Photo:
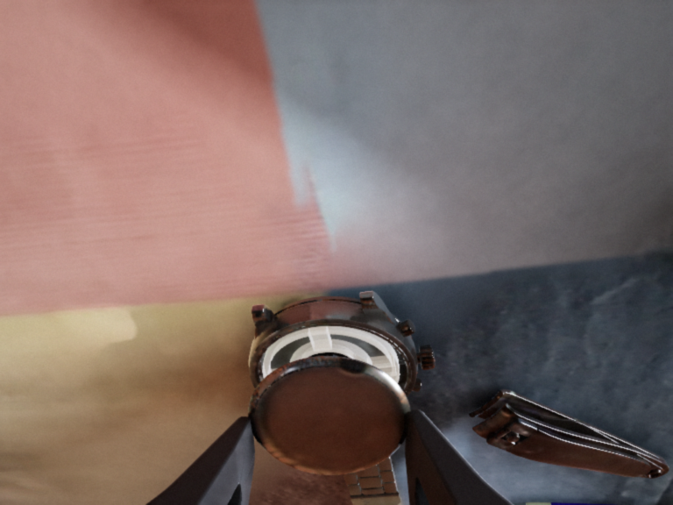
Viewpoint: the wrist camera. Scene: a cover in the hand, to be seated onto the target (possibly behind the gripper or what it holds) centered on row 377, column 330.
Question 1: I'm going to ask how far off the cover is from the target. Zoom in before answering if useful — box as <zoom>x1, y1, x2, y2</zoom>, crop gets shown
<zoom>230, 255, 480, 505</zoom>
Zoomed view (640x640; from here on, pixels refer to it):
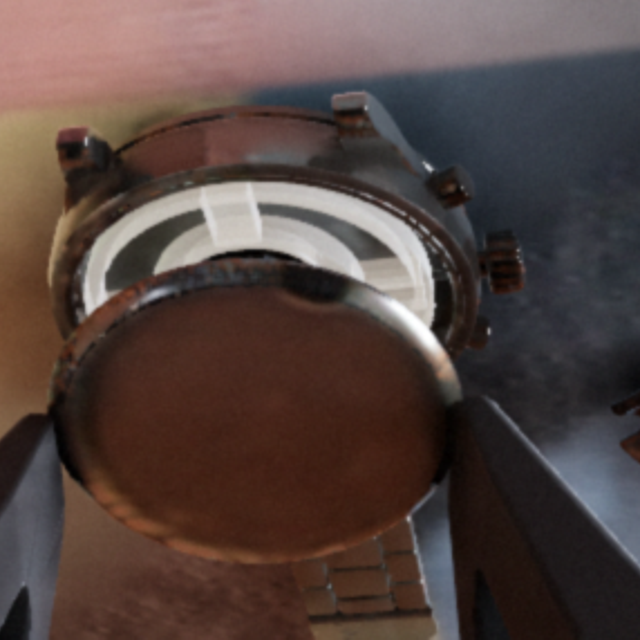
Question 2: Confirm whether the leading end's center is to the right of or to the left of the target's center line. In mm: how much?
Right, 0.1 mm
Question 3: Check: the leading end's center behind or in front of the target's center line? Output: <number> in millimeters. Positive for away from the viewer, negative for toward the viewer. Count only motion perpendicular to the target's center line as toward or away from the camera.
1.0
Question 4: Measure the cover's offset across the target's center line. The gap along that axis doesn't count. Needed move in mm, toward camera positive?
1.0 mm
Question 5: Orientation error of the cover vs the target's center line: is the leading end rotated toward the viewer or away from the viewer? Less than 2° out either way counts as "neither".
Away
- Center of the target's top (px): (258, 313)
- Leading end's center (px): (255, 413)
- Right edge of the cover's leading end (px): (459, 421)
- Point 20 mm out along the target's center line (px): (251, 503)
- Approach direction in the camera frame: [0.02, -0.61, 0.79]
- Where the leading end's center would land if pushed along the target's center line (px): (258, 319)
